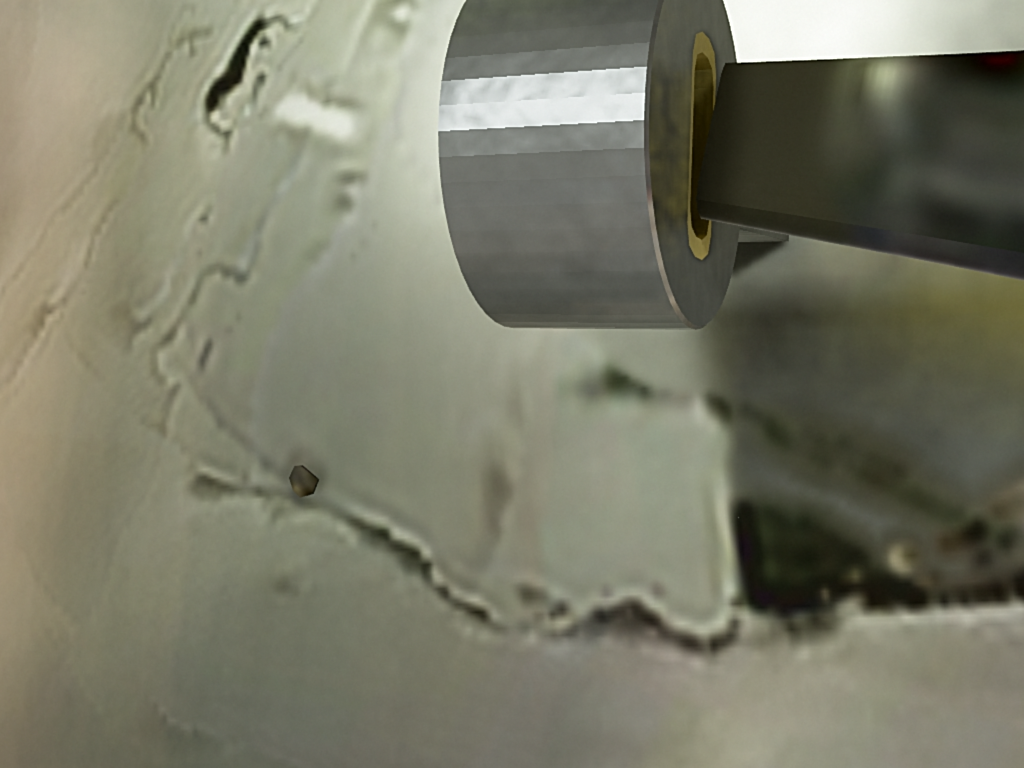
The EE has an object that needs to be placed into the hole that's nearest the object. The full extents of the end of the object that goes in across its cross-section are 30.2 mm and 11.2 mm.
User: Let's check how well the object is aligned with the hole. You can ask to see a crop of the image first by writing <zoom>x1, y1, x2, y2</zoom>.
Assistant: <zoom>534, 0, 1024, 490</zoom>
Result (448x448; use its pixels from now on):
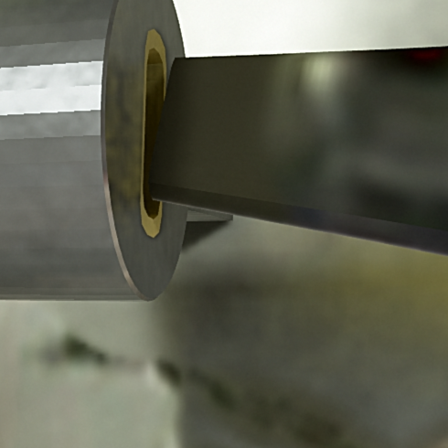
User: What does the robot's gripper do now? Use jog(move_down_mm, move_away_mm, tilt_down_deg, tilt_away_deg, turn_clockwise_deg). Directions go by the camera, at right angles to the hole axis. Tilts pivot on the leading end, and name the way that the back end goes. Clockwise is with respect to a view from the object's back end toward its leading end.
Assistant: jog(0.8, -0.2, -7, -1, -16)
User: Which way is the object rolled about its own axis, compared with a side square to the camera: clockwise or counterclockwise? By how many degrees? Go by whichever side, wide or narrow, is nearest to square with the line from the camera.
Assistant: Clockwise, 26 degrees
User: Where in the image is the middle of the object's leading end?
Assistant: [165, 128]
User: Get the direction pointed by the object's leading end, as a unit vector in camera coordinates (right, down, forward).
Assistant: [-0.92, -0.13, 0.36]
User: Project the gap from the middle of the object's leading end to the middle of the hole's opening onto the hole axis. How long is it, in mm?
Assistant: 2.2 mm
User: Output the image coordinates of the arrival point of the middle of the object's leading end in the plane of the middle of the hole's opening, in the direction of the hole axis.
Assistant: [154, 129]
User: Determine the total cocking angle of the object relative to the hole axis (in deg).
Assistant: 7 degrees
